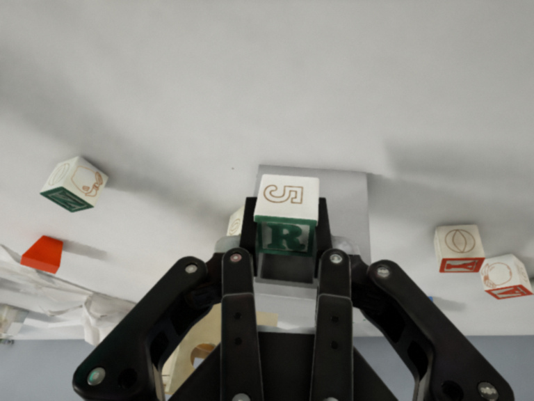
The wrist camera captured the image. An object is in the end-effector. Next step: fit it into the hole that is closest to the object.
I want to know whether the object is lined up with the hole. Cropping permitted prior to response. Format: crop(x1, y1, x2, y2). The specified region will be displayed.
crop(190, 160, 340, 310)
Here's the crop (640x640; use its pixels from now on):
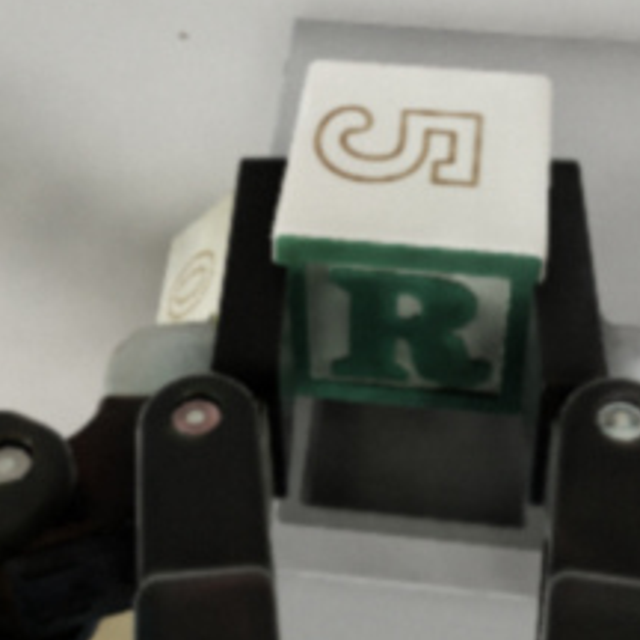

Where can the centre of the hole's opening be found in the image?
(422, 411)

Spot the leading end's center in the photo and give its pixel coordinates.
(413, 314)

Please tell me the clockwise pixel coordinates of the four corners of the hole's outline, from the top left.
(326, 304), (537, 323), (528, 529), (298, 505)

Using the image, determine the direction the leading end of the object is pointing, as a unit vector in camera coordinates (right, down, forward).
[0.03, 0.71, 0.70]

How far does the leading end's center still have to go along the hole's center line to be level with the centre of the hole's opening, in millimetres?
20 mm

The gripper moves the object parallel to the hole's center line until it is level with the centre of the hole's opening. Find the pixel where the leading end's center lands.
(412, 379)

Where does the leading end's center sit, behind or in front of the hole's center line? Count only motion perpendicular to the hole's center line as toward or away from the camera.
behind

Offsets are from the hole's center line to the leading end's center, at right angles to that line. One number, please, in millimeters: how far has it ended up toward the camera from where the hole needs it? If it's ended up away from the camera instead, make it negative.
-5 mm

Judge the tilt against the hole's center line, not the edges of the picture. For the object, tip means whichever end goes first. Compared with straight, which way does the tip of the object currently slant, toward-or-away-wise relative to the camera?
Toward the camera

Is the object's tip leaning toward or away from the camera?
It's leaning toward the camera.

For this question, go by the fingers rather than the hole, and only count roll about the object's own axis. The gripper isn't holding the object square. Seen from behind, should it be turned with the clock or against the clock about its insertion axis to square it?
It should be turned against the clock.
